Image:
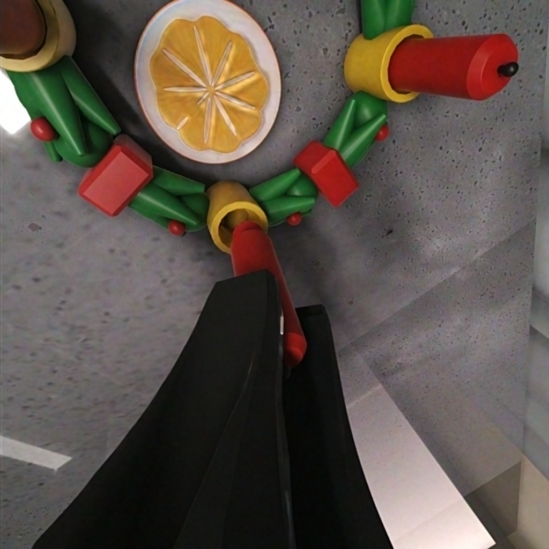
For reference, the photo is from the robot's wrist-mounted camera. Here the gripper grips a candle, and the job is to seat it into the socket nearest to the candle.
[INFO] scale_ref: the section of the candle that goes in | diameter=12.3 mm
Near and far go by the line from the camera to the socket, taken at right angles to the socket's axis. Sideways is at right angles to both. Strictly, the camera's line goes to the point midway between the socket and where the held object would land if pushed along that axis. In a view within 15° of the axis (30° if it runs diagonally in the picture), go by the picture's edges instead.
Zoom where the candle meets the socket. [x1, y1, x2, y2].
[200, 190, 300, 290]
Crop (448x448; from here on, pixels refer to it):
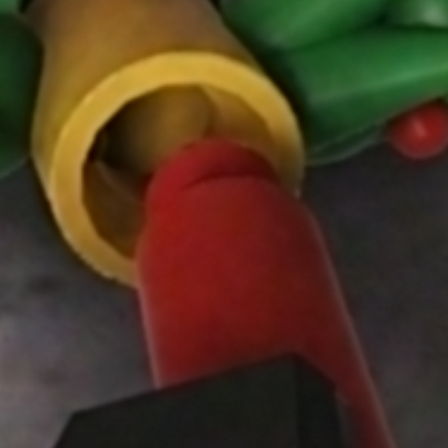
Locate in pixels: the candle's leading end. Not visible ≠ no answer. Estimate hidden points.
[211, 190]
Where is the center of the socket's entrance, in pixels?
[181, 178]
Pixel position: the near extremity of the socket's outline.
[133, 97]
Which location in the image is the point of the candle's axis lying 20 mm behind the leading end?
[247, 329]
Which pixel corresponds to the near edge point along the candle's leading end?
[182, 140]
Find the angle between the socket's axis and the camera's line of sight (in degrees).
29°
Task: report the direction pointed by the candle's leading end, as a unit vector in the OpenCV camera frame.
[-0.21, -0.65, 0.73]
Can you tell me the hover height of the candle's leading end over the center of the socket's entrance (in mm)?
4 mm
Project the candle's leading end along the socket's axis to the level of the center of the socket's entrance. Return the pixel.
[201, 172]
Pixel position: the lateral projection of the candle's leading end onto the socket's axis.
[192, 196]
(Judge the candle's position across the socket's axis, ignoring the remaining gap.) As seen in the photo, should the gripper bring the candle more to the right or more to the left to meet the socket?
It should bring it more to the left.
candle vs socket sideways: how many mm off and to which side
2 mm, right
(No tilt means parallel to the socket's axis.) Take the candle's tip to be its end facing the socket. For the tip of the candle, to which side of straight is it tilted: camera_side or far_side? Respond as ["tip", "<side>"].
["tip", "camera_side"]
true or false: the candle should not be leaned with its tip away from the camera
false
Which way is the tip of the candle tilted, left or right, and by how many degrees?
Right, 9 degrees
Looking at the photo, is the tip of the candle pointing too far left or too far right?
It's pointing too far right.
